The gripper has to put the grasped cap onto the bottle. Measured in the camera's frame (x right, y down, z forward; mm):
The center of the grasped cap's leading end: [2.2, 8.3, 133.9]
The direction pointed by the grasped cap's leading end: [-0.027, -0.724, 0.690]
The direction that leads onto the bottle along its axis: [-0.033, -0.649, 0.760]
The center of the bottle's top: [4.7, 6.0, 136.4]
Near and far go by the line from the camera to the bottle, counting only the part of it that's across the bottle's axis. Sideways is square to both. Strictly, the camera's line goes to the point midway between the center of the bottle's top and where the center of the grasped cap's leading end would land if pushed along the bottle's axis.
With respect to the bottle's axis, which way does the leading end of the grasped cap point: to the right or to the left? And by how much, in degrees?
1° right
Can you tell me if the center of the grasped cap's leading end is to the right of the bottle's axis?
no
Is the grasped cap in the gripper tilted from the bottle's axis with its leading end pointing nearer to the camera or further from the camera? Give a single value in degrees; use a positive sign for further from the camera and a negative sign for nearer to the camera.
-6
